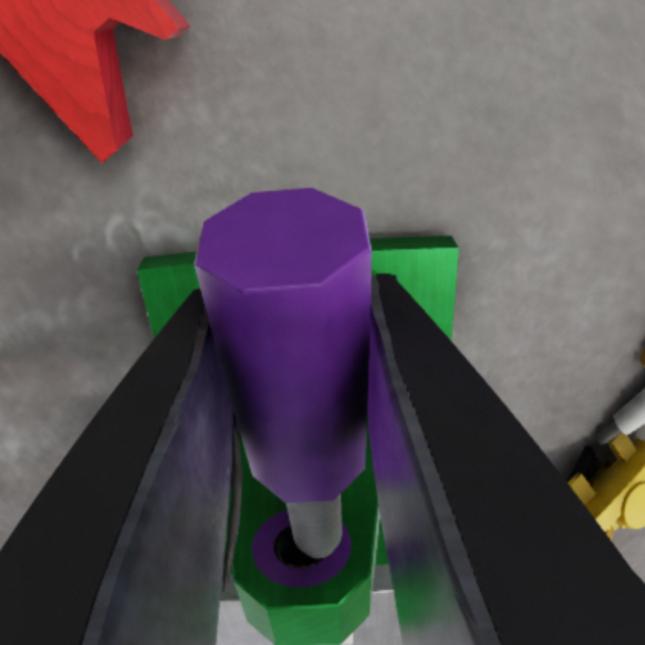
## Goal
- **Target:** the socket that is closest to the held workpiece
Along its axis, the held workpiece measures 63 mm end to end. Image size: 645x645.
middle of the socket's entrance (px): (301, 545)
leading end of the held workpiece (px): (318, 542)
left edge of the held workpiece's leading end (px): (299, 545)
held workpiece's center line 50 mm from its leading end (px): (294, 340)
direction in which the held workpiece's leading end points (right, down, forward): [0.06, 0.62, 0.78]
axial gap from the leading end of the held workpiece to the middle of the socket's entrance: 5 mm
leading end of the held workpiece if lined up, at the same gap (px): (299, 530)
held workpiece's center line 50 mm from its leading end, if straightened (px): (288, 274)
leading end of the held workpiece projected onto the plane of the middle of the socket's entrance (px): (320, 558)
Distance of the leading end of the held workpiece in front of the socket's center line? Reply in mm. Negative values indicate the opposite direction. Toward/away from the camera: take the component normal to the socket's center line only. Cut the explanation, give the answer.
3
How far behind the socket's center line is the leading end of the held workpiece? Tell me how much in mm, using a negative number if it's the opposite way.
-3
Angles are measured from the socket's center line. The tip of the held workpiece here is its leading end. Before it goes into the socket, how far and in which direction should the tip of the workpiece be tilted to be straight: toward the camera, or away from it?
14° toward the camera
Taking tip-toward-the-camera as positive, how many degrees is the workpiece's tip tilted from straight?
-14 degrees
